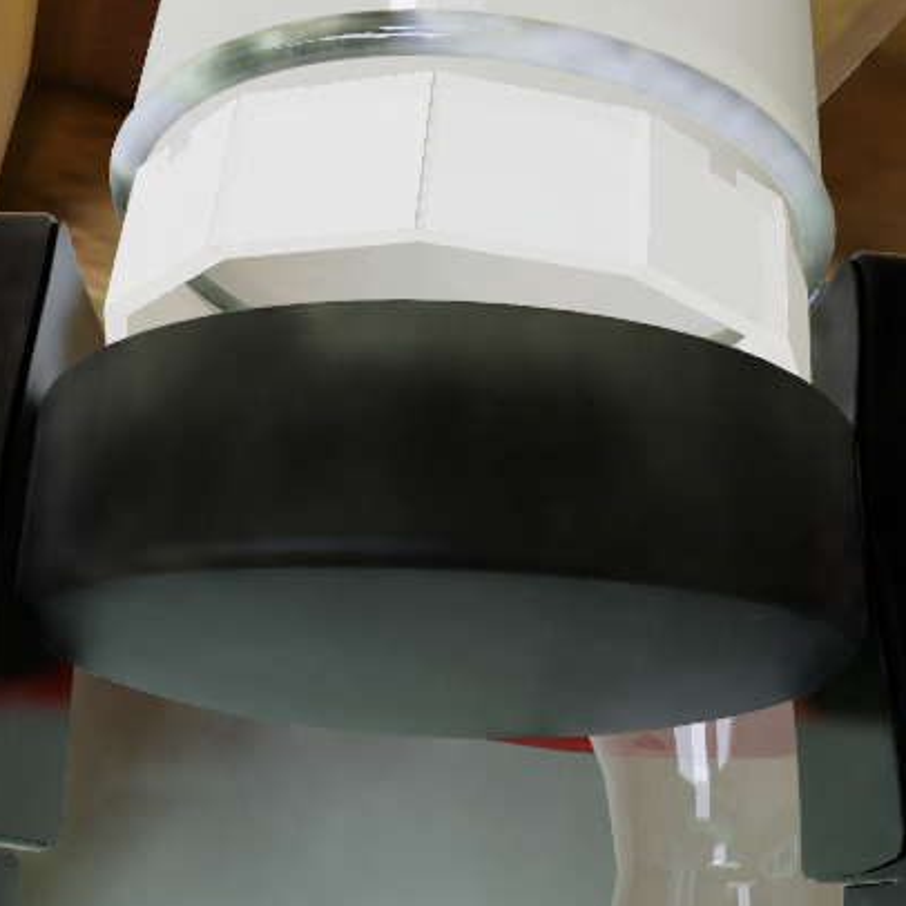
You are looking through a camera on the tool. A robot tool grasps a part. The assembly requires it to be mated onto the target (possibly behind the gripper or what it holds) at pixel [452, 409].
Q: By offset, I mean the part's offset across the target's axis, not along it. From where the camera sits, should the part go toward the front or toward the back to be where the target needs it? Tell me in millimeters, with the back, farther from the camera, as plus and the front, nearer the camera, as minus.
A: -1.8 mm

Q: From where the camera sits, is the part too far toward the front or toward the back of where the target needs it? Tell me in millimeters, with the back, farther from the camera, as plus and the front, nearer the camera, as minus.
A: +1.8 mm

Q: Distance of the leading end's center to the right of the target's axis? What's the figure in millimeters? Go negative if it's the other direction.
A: 0.0

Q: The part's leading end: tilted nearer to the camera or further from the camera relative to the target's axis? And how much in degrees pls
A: nearer, 1°

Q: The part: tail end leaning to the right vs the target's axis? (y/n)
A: yes

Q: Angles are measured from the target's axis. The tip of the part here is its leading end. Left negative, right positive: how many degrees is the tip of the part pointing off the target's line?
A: -4°
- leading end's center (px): [446, 471]
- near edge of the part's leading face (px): [464, 288]
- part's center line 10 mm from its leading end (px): [441, 625]
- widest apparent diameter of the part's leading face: 814 px
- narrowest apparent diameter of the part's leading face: 283 px
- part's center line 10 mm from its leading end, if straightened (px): [431, 624]
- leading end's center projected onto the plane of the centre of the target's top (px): [451, 420]
